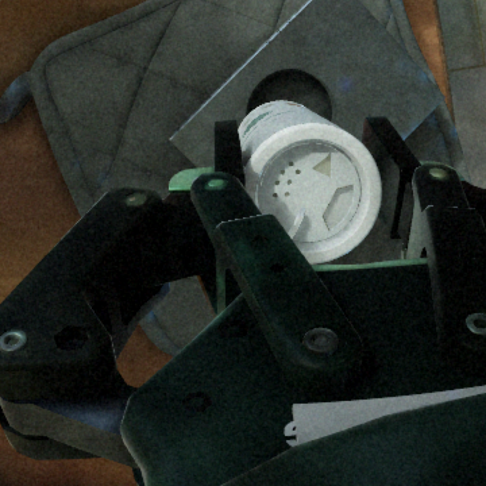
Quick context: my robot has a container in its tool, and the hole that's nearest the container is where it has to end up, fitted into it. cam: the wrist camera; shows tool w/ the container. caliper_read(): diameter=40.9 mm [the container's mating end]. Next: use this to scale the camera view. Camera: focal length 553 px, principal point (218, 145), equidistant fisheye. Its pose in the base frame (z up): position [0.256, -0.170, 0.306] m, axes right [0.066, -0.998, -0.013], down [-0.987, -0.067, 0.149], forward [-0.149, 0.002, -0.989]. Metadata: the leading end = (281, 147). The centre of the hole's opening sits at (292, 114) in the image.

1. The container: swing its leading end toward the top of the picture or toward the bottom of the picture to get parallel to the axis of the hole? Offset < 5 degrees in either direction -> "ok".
ok

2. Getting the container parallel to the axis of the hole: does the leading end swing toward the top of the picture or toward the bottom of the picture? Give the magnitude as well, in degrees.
1 degree down

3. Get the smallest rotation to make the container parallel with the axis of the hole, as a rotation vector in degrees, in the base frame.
[0, 1, 0]

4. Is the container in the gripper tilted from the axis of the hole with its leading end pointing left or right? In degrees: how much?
0 degrees

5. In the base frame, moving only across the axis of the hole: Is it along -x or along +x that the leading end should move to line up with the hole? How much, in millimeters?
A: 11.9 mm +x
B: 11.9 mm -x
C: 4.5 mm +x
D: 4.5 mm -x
A

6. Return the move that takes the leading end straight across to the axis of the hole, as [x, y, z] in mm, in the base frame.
[11.9, -7.4, 0.0]

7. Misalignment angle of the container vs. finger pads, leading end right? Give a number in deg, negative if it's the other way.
1

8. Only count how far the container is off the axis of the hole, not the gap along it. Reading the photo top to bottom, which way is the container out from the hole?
Toward the bottom

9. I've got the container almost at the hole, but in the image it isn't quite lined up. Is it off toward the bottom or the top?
bottom

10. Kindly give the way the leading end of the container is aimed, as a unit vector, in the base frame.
[0.02, 0.00, -1.00]
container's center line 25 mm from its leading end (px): (287, 157)
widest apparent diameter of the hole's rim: 92 px
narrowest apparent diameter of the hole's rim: 90 px
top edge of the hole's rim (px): (292, 68)
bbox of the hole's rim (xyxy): [246, 68, 337, 160]
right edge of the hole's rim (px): (337, 115)
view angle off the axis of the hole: 9 degrees
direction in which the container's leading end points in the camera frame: [0.01, -0.17, 0.99]

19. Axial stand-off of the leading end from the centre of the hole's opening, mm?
Can't tell exactly when looking along the axis: about 10 to 38 mm. A look from the side would settle it.
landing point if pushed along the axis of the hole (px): (275, 137)
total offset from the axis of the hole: 14.0 mm
